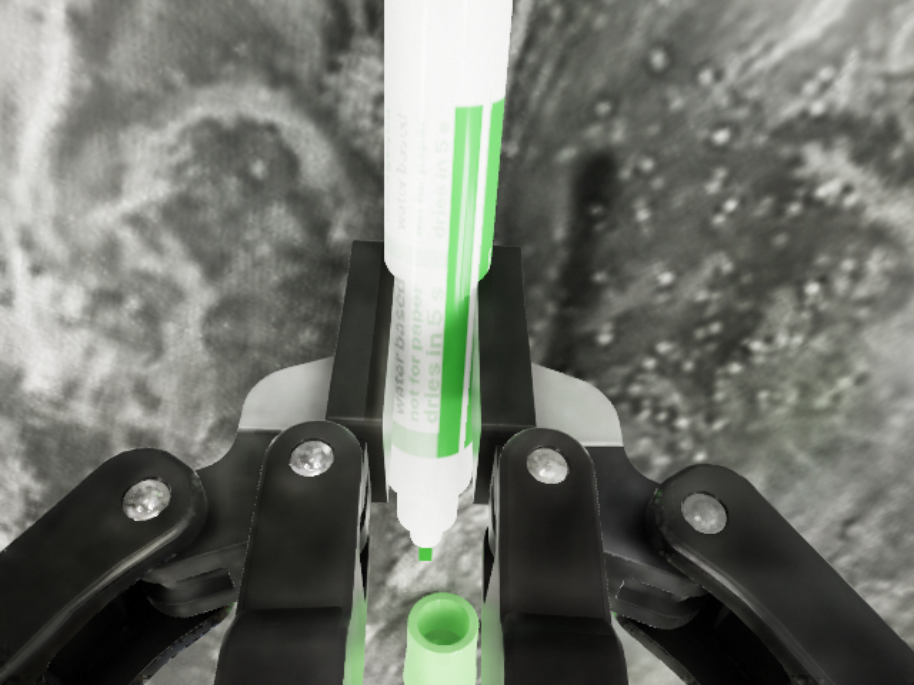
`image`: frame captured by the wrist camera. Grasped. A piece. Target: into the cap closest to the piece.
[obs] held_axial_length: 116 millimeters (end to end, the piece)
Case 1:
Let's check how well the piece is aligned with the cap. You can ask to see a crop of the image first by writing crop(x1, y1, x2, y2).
crop(270, 395, 560, 685)
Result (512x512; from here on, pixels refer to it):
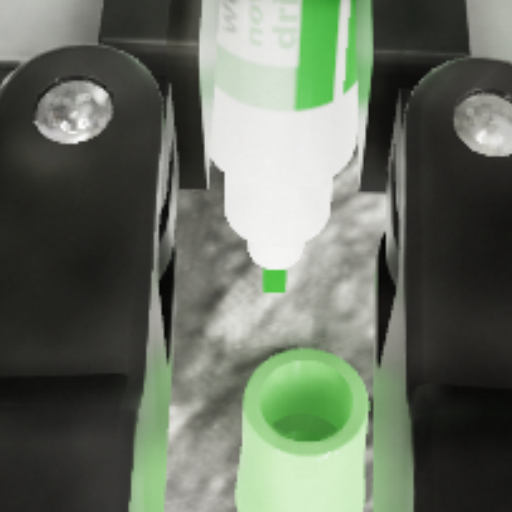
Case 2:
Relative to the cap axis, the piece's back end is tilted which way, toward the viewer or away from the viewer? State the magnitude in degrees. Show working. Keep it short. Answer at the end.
If it were straight, the piece would be seen about 40° from end-on
It's seen about 40° from end-on
Its back end leans 40 - 40 = 0°
Final answer: 0°
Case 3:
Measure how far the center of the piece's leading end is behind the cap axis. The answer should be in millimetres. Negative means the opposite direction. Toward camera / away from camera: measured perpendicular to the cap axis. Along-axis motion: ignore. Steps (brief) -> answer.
Leading end at x=274, y=283, cap at x=306, y=400
Gap along the axis ≈ 28.7 mm
Pushed straight in, it lands at x=268, y=430
Its miss has a component of 31.9 px toward the viewer
Scale that way ≈ 6.55 px/mm
Offset = 31.9 / 6.55 = 4.9 mm
Final answer: -4.9
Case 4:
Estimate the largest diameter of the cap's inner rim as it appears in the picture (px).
94 px
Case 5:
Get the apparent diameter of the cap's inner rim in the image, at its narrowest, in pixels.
81 px
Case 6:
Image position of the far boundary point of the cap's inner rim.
x=307, y=360
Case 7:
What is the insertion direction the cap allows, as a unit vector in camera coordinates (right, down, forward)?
[-0.05, 0.84, 0.55]
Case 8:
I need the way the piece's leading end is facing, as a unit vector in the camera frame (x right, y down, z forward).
[-0.05, 0.84, 0.54]
